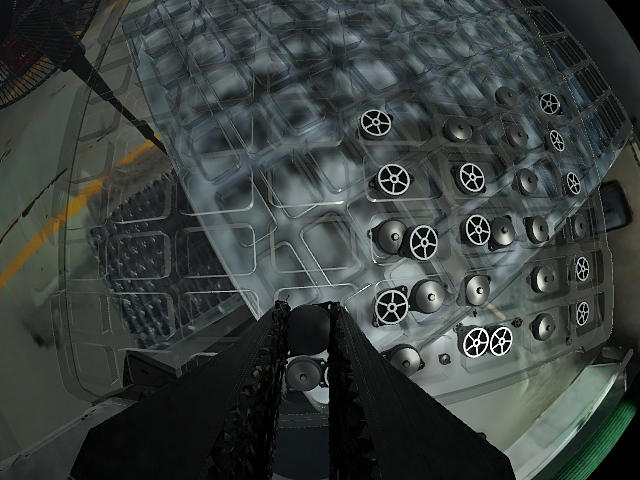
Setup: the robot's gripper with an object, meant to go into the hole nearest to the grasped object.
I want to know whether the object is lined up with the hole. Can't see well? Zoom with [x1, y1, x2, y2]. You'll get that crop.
[240, 220, 410, 390]
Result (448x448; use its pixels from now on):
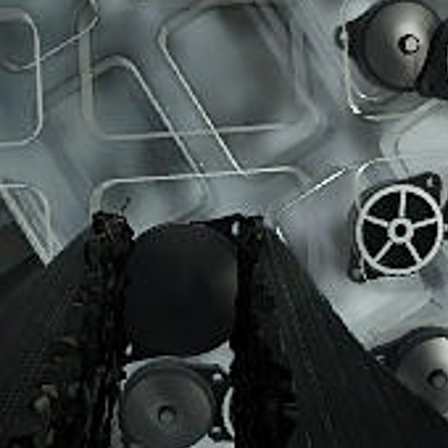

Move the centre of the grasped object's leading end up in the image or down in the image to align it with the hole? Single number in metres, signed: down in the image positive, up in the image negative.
-0.0017

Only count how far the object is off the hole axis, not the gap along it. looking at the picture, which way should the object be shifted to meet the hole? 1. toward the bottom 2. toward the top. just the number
2

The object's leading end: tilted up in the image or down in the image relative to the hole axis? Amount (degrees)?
down, 8.5 degrees

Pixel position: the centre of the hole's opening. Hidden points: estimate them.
[205, 245]

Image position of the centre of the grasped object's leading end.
[181, 288]

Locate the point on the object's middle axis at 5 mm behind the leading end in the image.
[181, 290]

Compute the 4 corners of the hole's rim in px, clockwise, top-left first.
[84, 180], [315, 163], [324, 304], [96, 322]

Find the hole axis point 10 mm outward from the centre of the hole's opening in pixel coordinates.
[206, 253]

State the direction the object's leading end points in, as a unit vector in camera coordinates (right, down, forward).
[-0.04, 0.26, 0.97]

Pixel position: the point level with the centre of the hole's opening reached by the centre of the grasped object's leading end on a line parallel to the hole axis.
[183, 254]

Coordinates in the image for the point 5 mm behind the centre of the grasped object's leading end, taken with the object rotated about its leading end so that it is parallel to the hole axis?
[181, 295]
